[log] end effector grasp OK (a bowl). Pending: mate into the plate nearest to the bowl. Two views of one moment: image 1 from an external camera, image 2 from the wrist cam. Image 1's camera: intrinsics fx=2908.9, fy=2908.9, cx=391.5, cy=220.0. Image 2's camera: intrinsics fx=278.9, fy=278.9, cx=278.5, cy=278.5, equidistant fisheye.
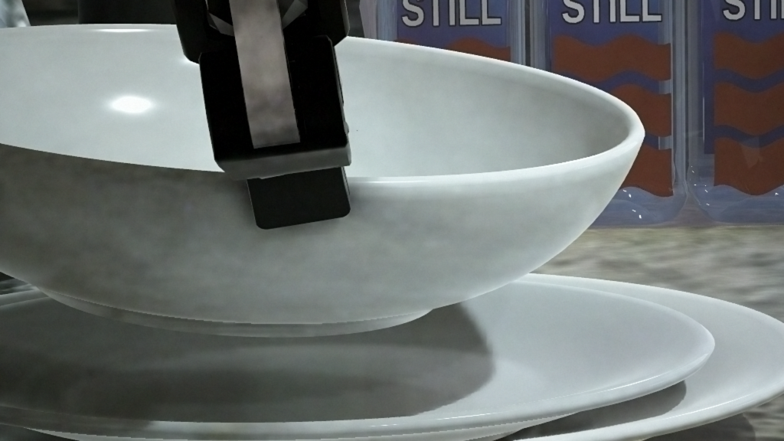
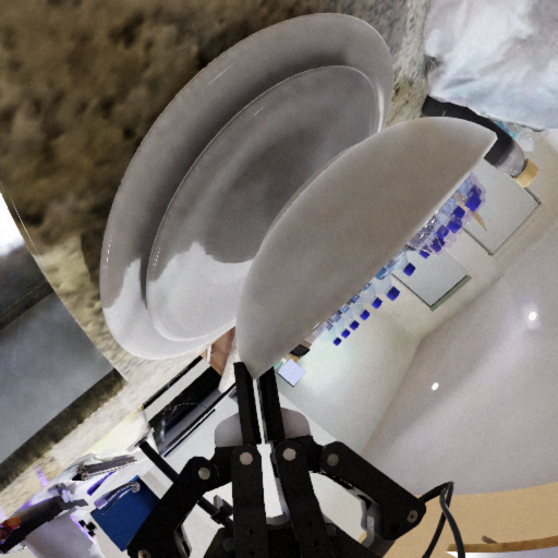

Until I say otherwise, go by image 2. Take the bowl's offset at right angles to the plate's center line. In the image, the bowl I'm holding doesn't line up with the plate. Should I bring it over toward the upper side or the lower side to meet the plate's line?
lower
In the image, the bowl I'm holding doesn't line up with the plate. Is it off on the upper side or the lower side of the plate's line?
upper
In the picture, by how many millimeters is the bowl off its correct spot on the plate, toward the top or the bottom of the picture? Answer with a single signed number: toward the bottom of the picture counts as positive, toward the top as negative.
-22.5 mm
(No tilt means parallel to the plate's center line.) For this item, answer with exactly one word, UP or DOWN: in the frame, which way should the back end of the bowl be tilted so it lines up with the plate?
UP
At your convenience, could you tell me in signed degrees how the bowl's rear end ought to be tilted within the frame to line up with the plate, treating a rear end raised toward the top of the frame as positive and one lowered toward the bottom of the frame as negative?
+7°
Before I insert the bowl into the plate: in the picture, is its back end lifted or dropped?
Dropped
